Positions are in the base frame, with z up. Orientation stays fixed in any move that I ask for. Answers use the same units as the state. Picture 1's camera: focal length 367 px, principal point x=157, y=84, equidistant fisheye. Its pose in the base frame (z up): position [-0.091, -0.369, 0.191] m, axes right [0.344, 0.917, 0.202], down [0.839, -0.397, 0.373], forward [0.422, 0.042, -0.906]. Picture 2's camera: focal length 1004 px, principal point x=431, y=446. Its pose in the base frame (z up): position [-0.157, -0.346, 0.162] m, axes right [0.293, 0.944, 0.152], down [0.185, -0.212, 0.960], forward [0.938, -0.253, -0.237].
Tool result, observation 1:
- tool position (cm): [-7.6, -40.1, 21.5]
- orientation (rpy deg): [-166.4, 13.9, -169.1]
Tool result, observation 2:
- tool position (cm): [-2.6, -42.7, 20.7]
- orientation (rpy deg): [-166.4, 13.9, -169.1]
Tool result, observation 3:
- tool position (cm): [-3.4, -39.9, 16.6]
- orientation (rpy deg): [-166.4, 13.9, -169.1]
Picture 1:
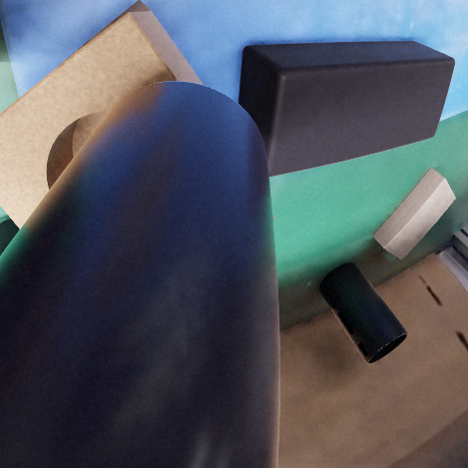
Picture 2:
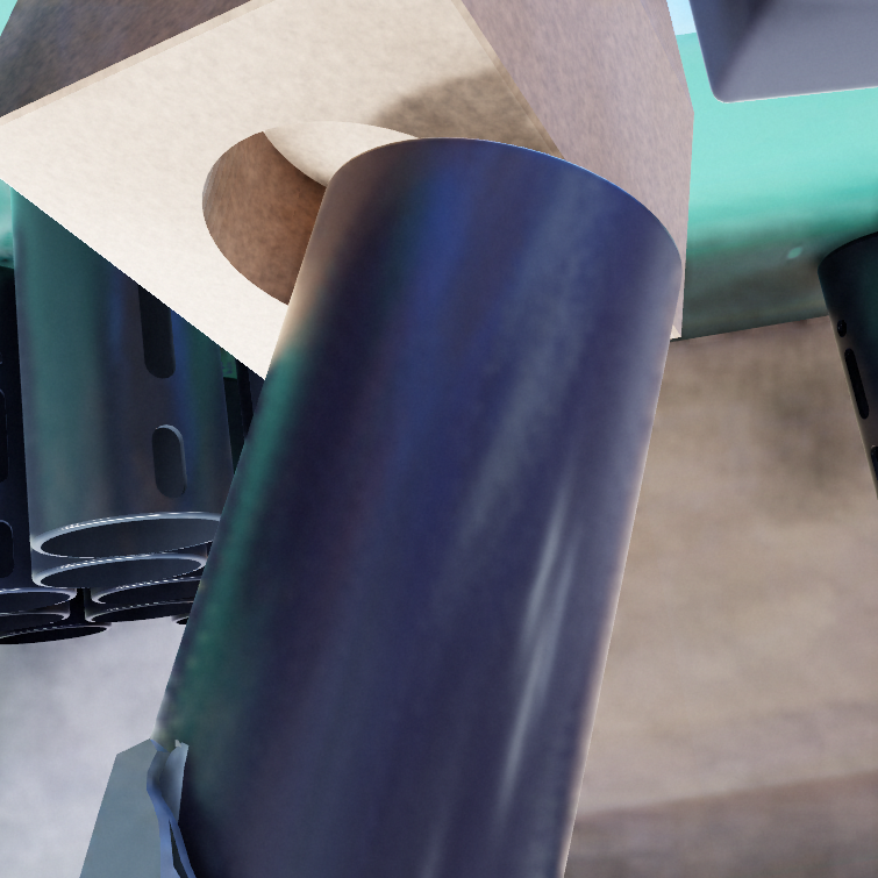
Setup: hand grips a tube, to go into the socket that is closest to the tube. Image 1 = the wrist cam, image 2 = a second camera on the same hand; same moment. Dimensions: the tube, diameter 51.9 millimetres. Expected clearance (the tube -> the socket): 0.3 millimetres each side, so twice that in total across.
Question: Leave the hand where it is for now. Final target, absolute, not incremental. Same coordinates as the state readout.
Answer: [-3.4, -39.9, 16.6]

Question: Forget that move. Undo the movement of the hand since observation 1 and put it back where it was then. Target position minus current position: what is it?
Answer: [-4.2, -0.2, 4.9]

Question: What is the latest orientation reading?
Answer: [-166.4, 13.9, -169.1]
